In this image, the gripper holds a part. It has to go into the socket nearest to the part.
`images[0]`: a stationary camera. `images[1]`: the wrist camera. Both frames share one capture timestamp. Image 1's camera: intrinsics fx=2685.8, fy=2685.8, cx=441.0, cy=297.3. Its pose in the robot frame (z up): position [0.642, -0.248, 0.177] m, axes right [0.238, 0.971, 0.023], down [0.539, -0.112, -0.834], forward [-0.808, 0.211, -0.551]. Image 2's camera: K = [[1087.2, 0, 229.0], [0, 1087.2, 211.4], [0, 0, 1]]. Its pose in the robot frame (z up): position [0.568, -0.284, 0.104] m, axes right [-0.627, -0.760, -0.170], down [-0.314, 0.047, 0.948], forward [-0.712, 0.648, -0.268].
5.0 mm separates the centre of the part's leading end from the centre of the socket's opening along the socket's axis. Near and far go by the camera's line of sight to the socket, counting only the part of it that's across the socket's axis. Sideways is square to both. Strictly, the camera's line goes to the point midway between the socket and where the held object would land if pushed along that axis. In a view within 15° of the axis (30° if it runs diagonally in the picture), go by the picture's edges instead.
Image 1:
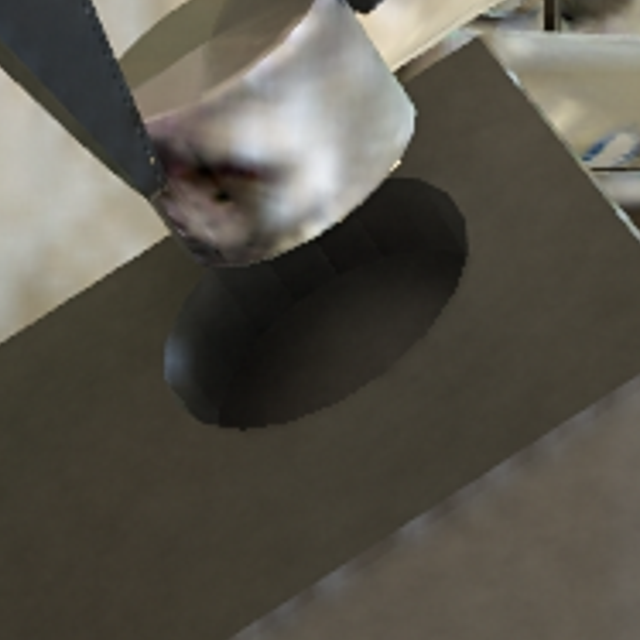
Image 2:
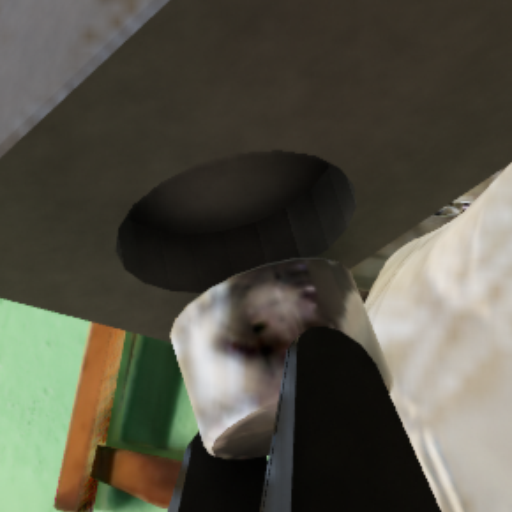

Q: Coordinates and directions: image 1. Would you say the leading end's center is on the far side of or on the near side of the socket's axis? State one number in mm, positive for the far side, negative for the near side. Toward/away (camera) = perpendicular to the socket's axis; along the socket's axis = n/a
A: 4.9
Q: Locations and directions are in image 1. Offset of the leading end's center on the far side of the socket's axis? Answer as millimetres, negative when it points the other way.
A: 4.9
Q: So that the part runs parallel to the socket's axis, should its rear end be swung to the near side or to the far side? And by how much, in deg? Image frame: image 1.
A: 8° to the near side
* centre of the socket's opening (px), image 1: [313, 298]
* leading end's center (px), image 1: [301, 182]
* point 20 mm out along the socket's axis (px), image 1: [162, 78]
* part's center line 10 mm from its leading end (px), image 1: [223, 66]
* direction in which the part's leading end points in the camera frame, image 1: [0.48, 0.74, 0.47]
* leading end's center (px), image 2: [259, 303]
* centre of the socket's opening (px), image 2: [237, 228]
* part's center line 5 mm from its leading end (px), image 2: [277, 350]
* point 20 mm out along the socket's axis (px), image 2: [289, 425]
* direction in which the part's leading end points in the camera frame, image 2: [-0.31, -0.84, 0.45]
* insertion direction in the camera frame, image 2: [-0.21, -0.81, 0.54]
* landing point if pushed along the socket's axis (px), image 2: [248, 259]
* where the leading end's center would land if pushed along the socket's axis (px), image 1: [335, 234]
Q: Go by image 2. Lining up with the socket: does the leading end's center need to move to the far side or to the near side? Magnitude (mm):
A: 6.1 mm to the near side
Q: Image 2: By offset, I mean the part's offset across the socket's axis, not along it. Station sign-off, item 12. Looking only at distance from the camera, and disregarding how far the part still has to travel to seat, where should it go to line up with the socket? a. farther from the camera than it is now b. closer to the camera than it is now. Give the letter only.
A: b
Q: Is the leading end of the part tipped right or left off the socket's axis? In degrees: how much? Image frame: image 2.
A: 5° left
